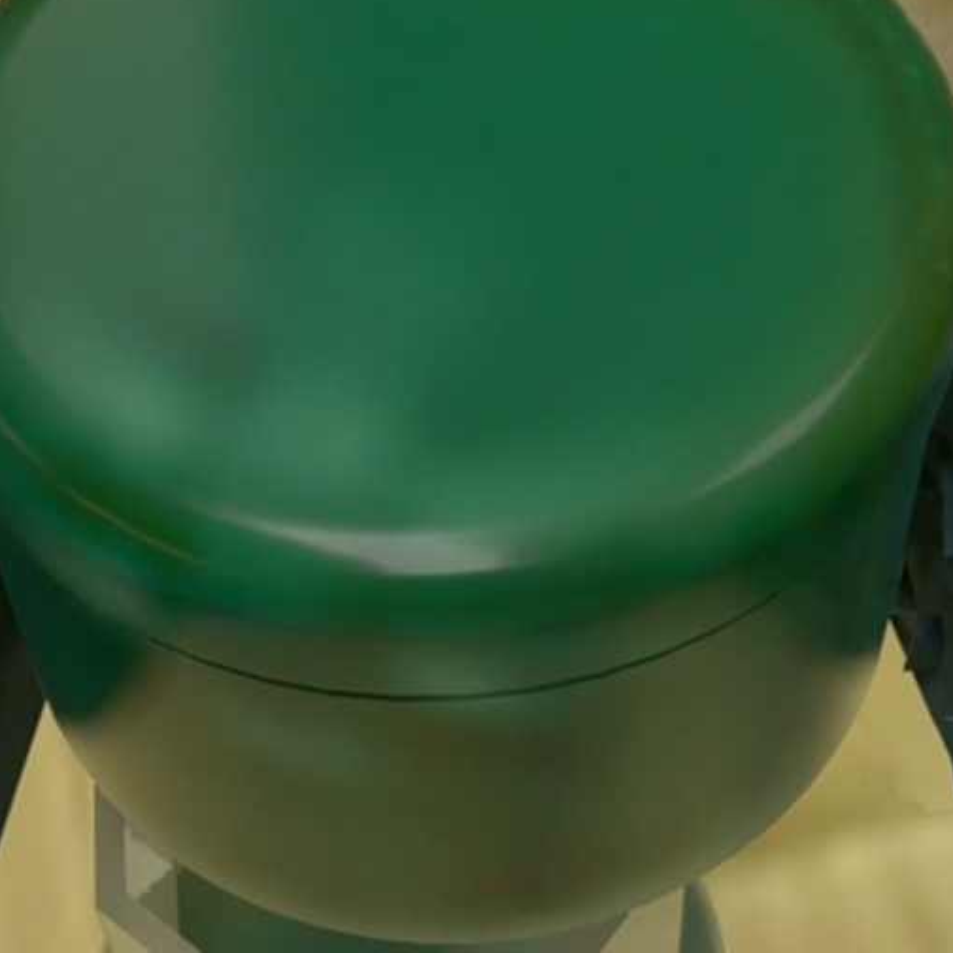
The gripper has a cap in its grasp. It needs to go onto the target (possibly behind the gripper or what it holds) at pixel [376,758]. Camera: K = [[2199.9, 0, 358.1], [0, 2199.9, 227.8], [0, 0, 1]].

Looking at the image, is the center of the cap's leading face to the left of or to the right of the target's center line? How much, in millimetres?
Right, 4 mm
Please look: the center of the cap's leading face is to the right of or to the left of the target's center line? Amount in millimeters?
Right, 4 mm
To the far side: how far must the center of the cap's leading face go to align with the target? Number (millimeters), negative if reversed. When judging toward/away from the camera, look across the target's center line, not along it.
1
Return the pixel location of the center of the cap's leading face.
[451, 534]
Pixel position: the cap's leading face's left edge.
[24, 575]
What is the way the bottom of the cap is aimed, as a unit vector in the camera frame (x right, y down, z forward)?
[0.07, 0.66, 0.75]
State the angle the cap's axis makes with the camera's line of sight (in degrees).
33°
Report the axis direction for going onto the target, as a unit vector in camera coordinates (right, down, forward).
[0.07, 0.66, 0.75]
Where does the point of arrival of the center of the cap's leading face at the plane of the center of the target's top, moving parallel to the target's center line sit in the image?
[466, 762]
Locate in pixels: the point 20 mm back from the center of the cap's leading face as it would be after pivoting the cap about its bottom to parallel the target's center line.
[430, 198]
